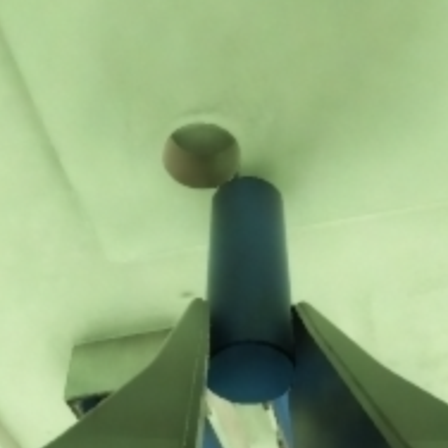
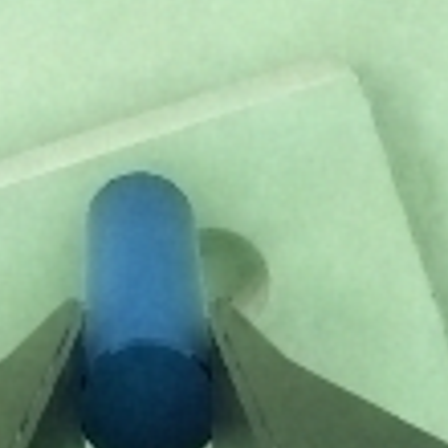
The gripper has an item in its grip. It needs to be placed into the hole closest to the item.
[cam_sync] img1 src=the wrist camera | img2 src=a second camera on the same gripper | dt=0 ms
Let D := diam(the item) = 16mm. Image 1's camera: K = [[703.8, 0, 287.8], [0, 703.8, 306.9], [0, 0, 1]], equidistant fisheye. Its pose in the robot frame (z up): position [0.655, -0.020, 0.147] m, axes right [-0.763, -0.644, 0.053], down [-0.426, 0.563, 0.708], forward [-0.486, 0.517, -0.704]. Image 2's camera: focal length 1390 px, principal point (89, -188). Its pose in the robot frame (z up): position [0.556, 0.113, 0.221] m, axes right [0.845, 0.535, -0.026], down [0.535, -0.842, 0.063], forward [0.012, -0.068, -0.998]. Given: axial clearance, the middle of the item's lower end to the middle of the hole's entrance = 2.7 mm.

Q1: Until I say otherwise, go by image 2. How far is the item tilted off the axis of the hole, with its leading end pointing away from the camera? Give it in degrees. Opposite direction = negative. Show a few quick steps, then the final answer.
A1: Leading end at (140, 223)
50 mm back along its center line: (148, 408)
If it were straight, that would be at (144, 386)
The difference has a component of 22.8 px farther from the camera
At about 8.82 px/mm, that's 22.8 / 8.82 = 2.6 mm
Its back end leans asin(2.6 / 50) = 3° that way, so its leading end points closer to the camera
Final answer: -3

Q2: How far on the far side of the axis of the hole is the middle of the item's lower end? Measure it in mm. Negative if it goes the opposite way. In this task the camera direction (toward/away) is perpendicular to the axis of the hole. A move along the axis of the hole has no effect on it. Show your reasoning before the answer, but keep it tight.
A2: Image 2: leading end at (140, 223), hole at (213, 284)
Image 1: leading end at (247, 206), hole at (201, 157)
Let g be the gap along the axis, d the offset away from image 2's camera, and s the offset to the right in image 2
s ≈ -9.8 mm
In image 2 it looks -9.8 mm out along the axis: 0.38 g + 0.92 d + 0.05 s = -9.8
In image 1 it looks 9.9 mm out along the axis: 0.54 g - 0.83 d + 0.09 s = 9.9
Solving: g = 2.7 mm, d = -11.2 mm
Final answer: -11.2
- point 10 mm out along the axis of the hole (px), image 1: (199, 184)
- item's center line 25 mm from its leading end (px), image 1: (248, 278)
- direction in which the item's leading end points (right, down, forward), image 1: [-0.05, -0.67, 0.74]
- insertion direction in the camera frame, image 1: [-0.05, -0.71, 0.70]
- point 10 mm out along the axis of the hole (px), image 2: (217, 313)
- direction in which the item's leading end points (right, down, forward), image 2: [0.02, -0.11, 0.99]
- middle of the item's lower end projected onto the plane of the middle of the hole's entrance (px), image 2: (140, 217)
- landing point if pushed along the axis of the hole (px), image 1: (247, 198)
